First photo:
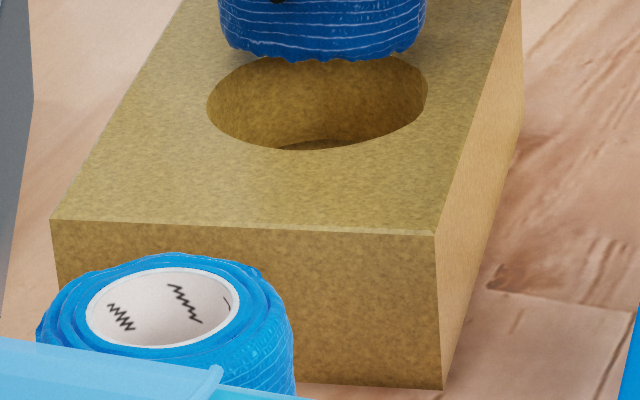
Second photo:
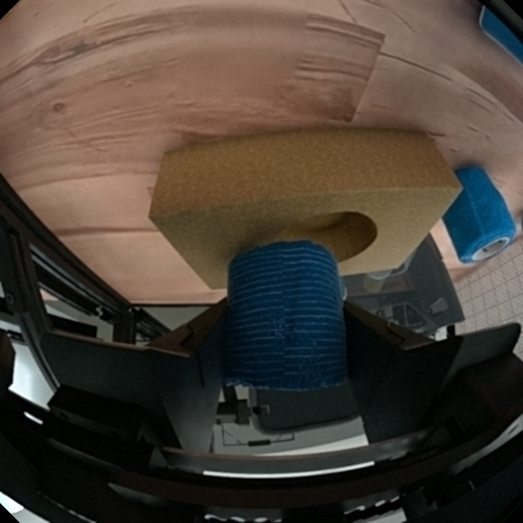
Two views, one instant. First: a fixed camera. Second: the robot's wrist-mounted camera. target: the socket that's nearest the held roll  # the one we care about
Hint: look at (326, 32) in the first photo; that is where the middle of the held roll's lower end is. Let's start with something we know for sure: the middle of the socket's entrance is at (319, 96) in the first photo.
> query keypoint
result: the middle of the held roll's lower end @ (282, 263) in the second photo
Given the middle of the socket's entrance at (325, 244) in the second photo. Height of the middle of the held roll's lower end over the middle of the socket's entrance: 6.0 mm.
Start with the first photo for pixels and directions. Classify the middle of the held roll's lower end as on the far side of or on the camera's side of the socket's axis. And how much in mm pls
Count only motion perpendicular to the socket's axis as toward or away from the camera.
20.9 mm to the far side

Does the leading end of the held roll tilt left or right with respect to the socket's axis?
left

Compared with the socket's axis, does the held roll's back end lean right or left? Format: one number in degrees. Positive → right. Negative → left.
2

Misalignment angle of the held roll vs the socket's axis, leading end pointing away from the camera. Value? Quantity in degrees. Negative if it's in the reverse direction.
-4

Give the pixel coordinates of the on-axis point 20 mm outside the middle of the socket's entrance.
(312, 16)

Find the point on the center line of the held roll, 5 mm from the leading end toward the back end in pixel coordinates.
(325, 12)

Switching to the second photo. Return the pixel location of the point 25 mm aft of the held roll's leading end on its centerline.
(283, 316)

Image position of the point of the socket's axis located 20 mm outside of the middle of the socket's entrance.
(333, 284)

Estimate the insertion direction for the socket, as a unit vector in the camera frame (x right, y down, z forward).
[-0.08, -0.90, 0.43]

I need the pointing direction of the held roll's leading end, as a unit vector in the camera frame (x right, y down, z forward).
[0.00, -0.90, 0.44]

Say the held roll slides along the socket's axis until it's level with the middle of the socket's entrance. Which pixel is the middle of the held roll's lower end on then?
(280, 251)

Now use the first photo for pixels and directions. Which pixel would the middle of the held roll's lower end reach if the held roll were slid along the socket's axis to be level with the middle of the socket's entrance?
(327, 55)
